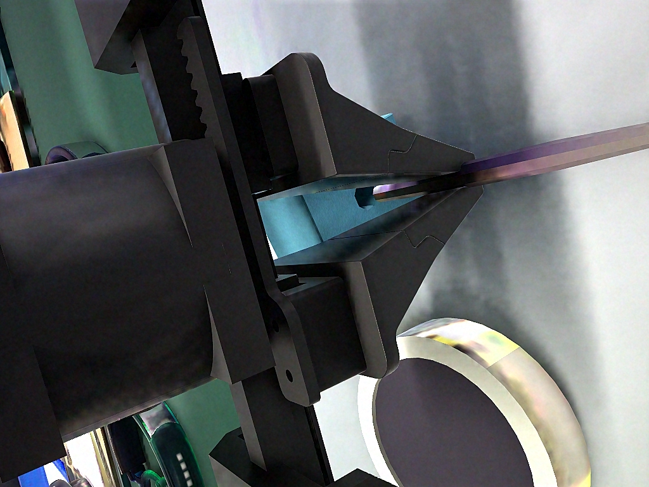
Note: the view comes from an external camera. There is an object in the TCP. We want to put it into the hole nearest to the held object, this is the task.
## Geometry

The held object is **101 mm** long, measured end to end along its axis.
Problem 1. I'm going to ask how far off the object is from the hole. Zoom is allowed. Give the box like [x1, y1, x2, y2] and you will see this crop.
[320, 150, 450, 280]
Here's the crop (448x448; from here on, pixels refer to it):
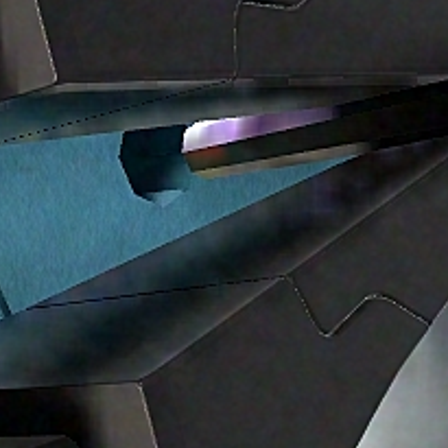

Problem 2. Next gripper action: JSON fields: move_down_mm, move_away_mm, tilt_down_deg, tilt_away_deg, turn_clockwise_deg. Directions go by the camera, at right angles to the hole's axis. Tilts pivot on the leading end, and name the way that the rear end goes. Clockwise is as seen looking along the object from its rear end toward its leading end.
{"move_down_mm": -0.2, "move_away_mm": 0.2, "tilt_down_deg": 4, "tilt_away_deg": -1, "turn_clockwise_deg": 0}

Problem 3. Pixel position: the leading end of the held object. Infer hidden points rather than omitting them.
[202, 150]

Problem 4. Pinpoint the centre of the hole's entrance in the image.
[158, 153]

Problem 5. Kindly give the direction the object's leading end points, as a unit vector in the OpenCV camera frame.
[-0.63, 0.09, 0.77]

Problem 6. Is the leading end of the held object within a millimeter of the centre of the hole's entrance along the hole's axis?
no

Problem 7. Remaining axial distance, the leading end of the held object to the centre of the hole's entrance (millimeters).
7 mm

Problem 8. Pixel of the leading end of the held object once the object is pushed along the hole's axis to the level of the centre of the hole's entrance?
[157, 156]
